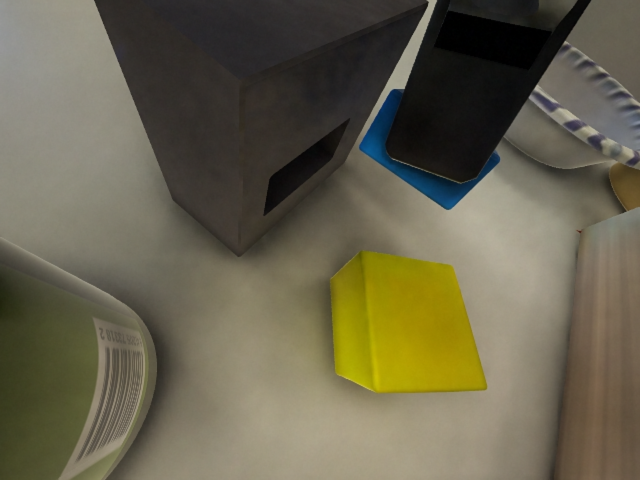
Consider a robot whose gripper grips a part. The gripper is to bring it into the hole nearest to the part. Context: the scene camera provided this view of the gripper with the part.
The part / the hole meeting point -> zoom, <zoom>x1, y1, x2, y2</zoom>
<zoom>220, 0, 600, 380</zoom>
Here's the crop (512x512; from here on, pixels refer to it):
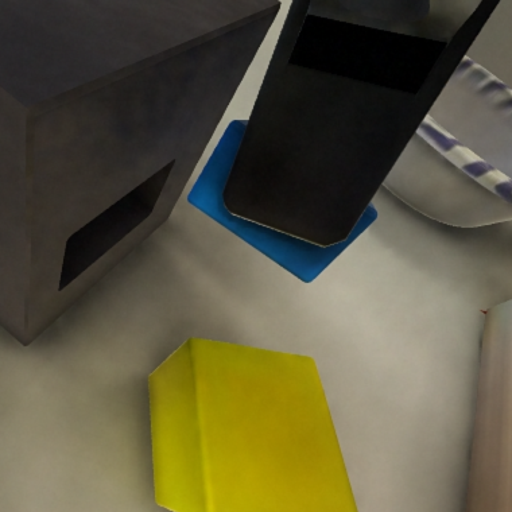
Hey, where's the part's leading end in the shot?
(226, 154)
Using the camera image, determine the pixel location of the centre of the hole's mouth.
(118, 223)
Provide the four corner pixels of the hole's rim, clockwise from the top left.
(67, 238), (177, 156), (150, 214), (57, 293)
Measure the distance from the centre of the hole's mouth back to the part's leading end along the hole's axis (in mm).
9 mm
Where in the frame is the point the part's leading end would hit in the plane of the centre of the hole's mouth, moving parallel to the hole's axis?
(194, 129)
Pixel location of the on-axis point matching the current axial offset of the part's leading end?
(149, 249)
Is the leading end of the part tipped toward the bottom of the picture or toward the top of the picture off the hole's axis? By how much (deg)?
down, 4°
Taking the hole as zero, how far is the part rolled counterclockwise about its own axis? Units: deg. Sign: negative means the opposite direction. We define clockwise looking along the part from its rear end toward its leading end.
-19
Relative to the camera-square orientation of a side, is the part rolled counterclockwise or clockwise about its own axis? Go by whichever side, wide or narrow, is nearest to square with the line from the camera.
counterclockwise
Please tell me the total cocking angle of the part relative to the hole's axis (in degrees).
4°
